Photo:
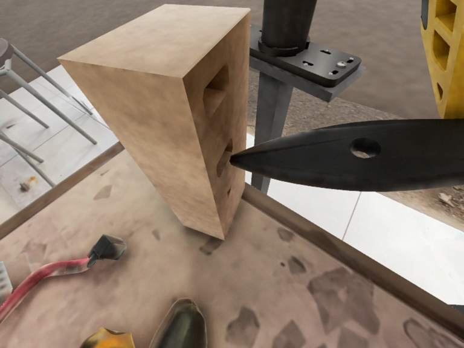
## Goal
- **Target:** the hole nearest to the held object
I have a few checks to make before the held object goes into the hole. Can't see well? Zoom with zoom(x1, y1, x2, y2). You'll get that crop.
zoom(150, 80, 370, 300)
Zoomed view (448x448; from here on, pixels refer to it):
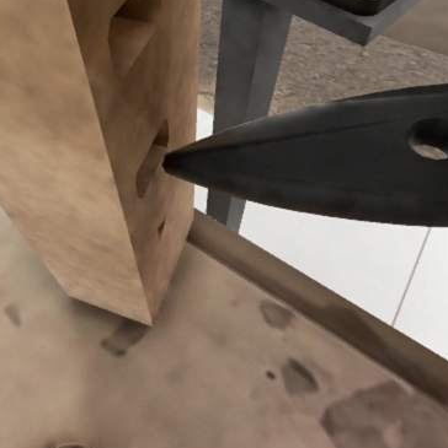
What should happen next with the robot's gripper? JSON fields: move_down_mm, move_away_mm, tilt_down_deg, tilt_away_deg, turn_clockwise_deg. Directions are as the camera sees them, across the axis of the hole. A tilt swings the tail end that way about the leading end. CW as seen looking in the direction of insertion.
{"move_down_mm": -0.5, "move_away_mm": -4.6, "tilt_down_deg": 16, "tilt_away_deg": 3, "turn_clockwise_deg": 4}
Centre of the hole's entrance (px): (153, 158)
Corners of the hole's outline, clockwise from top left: (167, 113), (169, 143), (139, 204), (134, 178)
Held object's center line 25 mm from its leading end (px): (278, 158)
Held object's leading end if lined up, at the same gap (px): (159, 160)
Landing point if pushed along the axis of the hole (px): (158, 162)
